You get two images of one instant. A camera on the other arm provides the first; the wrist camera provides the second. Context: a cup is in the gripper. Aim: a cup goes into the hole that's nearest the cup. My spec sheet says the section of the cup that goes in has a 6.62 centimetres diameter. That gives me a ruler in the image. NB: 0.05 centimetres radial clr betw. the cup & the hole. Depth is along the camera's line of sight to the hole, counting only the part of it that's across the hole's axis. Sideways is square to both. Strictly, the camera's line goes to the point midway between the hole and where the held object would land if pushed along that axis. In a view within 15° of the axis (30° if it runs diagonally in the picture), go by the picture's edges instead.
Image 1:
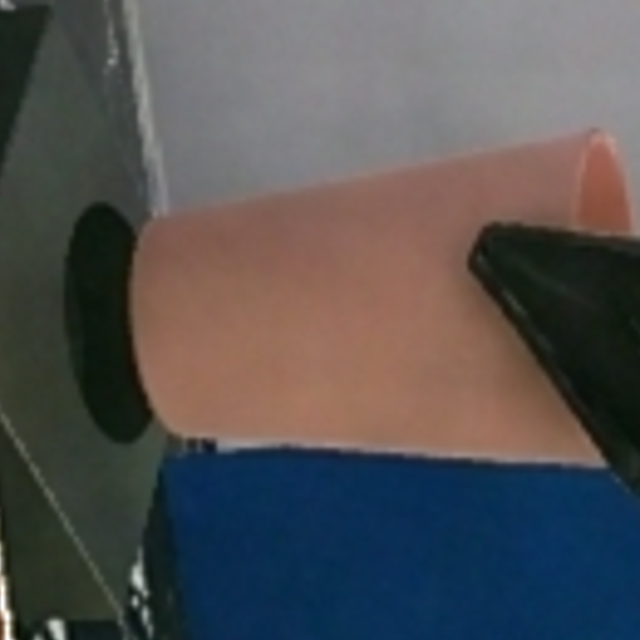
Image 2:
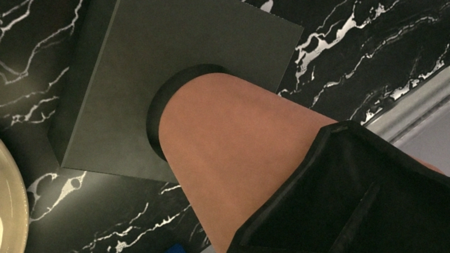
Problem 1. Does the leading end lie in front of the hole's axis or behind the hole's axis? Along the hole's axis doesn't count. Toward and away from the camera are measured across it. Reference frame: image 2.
In front
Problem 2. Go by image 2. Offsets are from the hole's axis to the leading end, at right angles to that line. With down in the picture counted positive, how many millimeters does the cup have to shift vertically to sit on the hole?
1.1 mm
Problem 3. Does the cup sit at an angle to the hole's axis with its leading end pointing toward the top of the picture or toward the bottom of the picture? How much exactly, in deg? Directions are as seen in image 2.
0 degrees
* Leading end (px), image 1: x=170, y=327
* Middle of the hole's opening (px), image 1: x=114, y=325
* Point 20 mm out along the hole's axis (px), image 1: x=178, y=321
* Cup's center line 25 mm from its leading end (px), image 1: x=252, y=322
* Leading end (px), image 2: x=208, y=123
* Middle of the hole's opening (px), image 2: x=199, y=117
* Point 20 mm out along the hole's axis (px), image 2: x=214, y=131
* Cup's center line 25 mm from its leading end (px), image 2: x=229, y=143
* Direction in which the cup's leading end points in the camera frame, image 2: [-0.46, -0.42, 0.78]
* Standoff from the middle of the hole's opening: 20.2 mm
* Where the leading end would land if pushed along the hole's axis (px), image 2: x=193, y=109
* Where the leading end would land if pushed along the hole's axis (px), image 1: x=105, y=331
